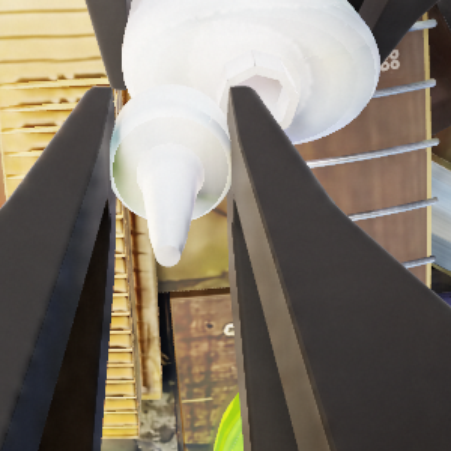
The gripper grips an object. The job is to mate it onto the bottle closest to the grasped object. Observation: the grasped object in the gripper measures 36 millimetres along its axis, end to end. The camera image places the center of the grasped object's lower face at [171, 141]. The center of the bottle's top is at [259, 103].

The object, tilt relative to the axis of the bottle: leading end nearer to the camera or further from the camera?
further
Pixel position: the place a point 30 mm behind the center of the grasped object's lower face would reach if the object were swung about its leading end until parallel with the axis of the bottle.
[169, 254]
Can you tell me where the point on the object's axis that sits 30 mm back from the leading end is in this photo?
[168, 233]
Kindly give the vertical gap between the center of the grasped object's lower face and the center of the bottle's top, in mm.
13 mm
